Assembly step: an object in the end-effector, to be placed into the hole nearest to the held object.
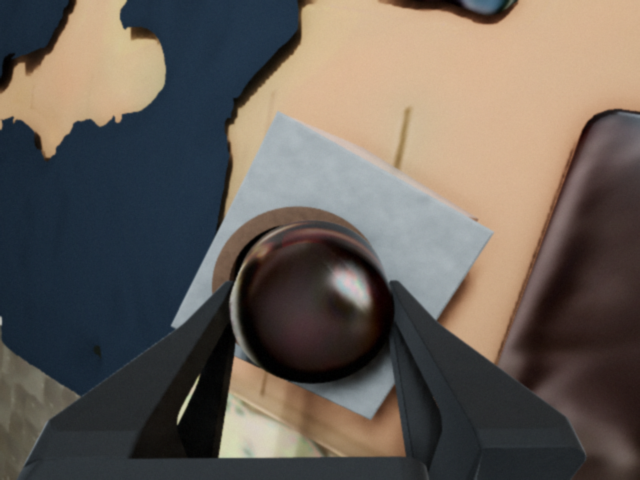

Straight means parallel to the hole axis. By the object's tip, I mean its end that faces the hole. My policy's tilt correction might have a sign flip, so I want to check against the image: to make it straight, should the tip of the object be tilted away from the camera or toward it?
The tip should be tilted away from the camera.

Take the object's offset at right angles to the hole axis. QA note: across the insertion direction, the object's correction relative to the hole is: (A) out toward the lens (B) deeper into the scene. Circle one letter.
B

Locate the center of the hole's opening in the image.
x=298, y=291

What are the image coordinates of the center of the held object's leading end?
x=312, y=288

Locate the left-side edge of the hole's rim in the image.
x=228, y=287

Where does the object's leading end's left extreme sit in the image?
x=238, y=284

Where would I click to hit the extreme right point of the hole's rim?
x=367, y=295

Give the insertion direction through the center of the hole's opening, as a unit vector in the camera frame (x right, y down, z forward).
[-0.01, -0.25, 0.97]

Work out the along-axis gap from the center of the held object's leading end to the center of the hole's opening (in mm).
11 mm

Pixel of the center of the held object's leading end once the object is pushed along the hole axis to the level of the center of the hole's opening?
x=312, y=278

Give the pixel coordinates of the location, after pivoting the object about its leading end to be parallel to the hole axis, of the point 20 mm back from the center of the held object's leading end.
x=312, y=311
